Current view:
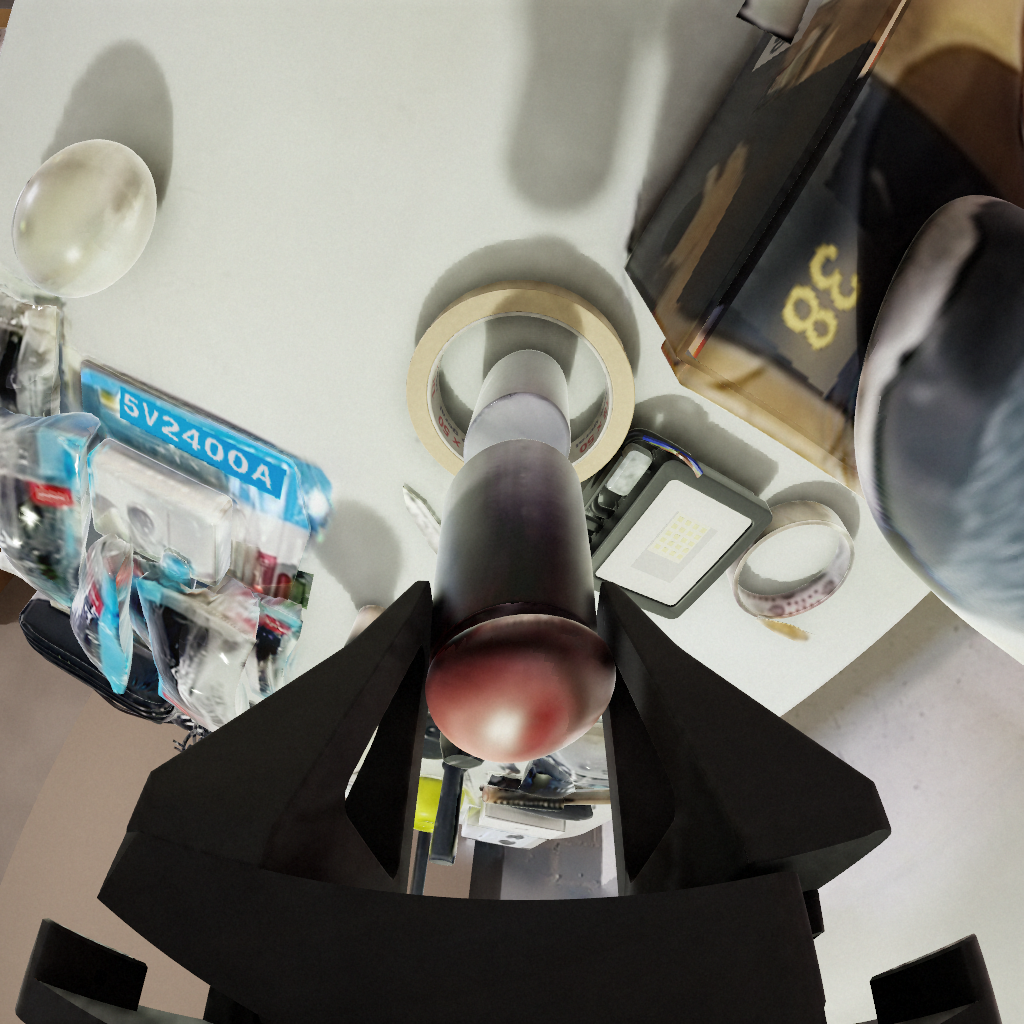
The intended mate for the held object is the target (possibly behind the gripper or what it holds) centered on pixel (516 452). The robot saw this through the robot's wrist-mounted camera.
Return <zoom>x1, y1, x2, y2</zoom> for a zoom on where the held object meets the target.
<zoom>180, 330, 750, 900</zoom>
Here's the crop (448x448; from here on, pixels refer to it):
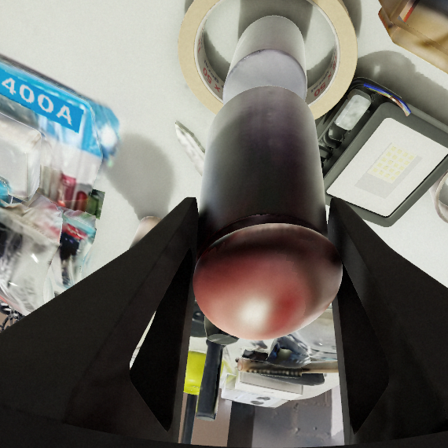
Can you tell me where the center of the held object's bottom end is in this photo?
(260, 144)
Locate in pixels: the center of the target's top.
(264, 96)
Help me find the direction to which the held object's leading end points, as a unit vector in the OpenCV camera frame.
[0.00, -0.56, 0.83]
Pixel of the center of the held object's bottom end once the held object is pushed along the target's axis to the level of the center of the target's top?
(267, 84)
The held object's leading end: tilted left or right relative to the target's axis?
Left
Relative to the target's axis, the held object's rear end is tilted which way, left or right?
Right
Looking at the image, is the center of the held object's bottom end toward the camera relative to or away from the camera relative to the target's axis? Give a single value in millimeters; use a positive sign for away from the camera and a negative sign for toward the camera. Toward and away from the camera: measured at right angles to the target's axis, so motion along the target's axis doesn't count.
-6.6
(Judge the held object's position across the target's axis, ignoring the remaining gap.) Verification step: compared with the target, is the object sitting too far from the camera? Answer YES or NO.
NO
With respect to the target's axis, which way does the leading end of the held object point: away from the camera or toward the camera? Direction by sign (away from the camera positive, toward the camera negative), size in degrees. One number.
4
